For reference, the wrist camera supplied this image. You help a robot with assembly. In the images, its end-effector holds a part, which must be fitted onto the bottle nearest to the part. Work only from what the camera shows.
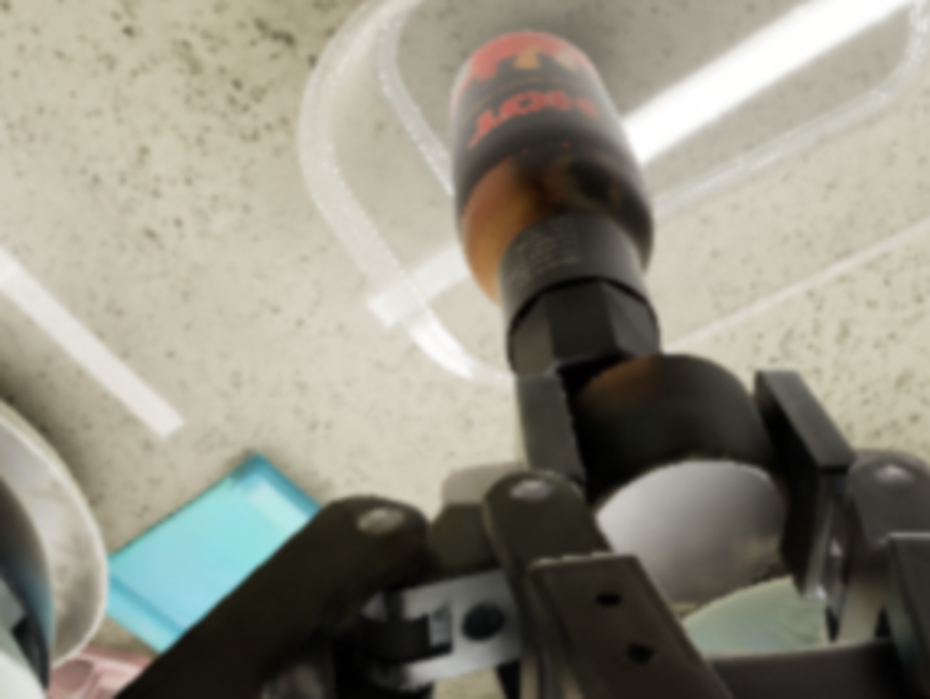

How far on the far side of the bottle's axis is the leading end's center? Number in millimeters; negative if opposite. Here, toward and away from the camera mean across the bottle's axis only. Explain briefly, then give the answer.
Leading end at [658, 435], bottle at [599, 414]
Gap along the axis ≈ 9.4 mm
Pushed straight on, it lands at [648, 401]
Its miss has a component of 0.6 px toward the camera
Scale that way ≈ 4.5 px/mm
Offset = 0.6 / 4.5 = 0.1 mm
Answer: -0.1
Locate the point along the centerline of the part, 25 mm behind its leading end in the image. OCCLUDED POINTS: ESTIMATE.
[685, 541]
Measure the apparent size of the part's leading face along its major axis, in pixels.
202 px
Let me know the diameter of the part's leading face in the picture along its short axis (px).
153 px
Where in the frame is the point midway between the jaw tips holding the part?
[653, 426]
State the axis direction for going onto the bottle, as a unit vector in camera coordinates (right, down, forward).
[-0.04, -0.56, 0.83]
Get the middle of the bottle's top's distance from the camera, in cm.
18.1 cm
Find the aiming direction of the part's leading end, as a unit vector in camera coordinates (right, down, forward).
[-0.04, -0.56, 0.83]
